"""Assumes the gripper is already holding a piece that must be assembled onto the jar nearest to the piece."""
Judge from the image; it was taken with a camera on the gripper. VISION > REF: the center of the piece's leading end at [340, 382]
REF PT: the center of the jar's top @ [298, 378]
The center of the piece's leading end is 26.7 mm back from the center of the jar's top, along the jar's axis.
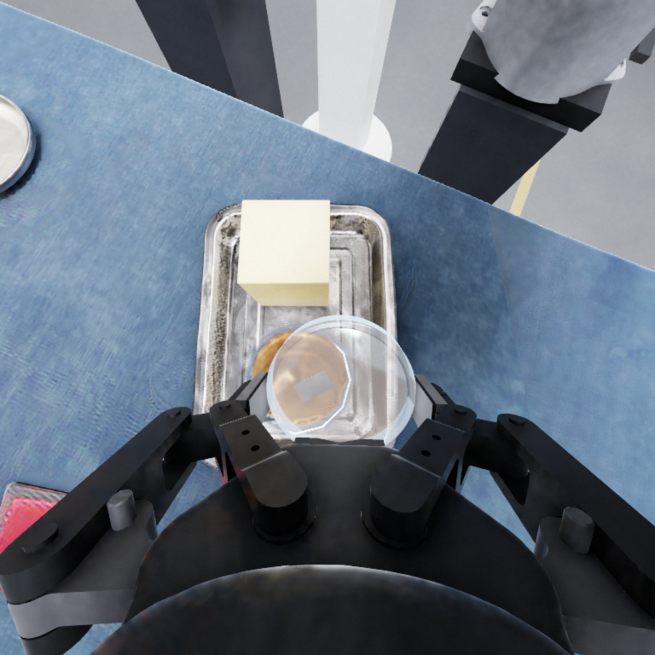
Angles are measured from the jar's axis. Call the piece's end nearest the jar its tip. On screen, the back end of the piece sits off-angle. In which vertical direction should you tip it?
Up
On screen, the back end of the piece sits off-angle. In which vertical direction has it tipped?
Down
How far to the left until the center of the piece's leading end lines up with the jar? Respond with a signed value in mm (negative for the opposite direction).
28.4
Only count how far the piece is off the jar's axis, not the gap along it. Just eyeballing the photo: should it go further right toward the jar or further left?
It should go further left.
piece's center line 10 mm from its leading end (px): [339, 390]
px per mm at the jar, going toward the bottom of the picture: 1.4
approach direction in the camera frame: [-0.02, 0.15, 0.99]
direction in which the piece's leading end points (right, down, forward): [0.06, -0.21, 0.97]
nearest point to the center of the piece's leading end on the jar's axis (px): [293, 381]
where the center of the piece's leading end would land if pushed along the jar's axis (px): [337, 379]
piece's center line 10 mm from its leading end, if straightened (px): [341, 383]
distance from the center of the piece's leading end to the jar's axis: 28.4 mm
